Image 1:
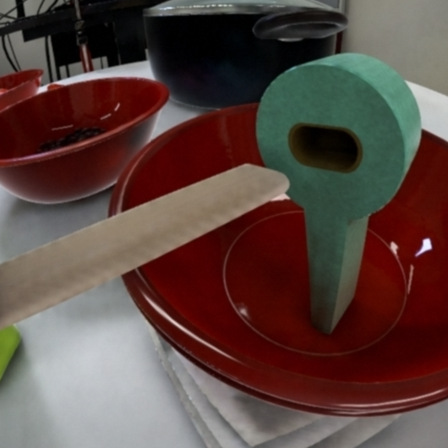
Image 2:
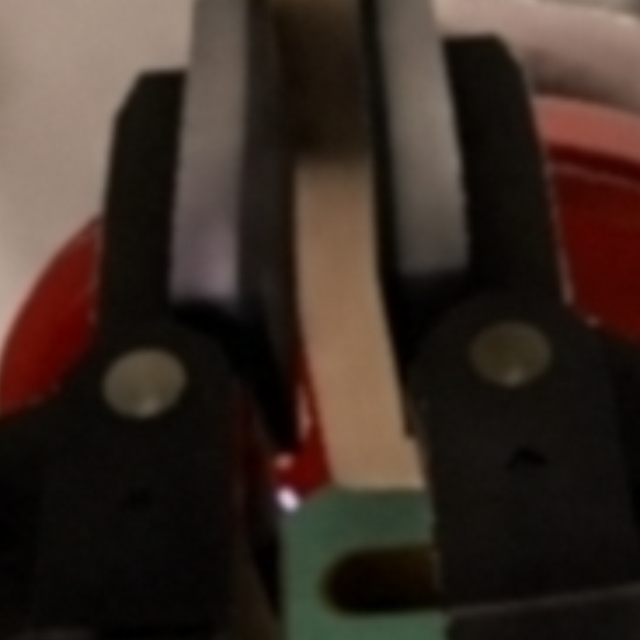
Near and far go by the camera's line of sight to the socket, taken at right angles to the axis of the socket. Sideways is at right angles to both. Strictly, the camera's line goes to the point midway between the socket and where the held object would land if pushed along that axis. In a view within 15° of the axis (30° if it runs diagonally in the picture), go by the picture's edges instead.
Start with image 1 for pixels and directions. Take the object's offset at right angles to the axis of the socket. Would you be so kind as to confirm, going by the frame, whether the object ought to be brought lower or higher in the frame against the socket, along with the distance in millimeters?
Lower, 3 mm
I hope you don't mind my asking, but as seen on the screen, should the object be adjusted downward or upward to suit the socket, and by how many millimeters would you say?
Downward, 3 mm
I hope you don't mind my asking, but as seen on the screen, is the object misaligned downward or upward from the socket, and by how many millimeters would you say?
Upward, 3 mm
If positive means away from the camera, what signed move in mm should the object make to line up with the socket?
-1 mm
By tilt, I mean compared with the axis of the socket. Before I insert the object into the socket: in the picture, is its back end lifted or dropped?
Lifted
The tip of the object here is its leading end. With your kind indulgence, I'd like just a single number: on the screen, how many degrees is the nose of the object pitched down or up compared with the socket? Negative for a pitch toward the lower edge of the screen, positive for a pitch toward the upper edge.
-9.6°
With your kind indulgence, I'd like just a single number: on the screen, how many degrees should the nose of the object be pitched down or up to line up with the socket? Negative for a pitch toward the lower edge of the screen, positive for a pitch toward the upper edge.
+9.6°
